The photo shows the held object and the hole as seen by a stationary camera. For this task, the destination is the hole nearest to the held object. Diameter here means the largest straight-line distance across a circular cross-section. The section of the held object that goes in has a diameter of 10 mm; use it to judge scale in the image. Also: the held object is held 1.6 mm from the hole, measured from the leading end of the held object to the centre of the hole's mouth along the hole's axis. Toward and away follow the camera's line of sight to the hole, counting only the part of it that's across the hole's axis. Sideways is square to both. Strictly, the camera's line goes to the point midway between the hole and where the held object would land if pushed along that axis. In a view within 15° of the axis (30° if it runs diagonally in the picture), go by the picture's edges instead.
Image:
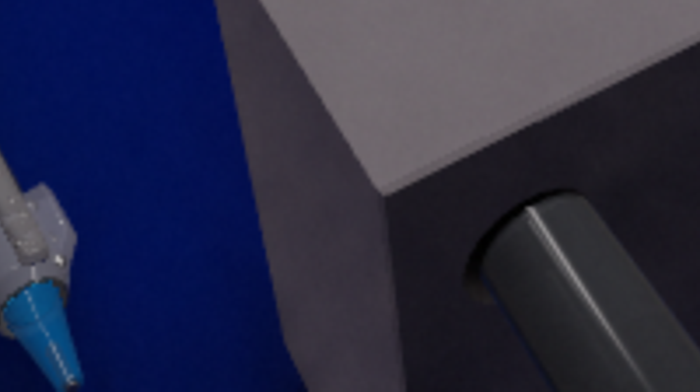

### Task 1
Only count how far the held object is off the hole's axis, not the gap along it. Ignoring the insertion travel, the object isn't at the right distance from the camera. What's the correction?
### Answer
Move it farther from the camera.
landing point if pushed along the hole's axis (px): [526, 227]
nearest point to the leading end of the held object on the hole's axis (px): [539, 261]
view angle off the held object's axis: 62°
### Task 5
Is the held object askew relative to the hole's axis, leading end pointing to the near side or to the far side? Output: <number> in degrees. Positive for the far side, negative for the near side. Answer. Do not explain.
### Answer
-1
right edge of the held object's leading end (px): [589, 202]
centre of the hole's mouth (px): [528, 246]
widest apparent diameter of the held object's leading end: 133 px
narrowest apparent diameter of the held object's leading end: 65 px
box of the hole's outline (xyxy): [463, 188, 591, 303]
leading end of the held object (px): [537, 243]
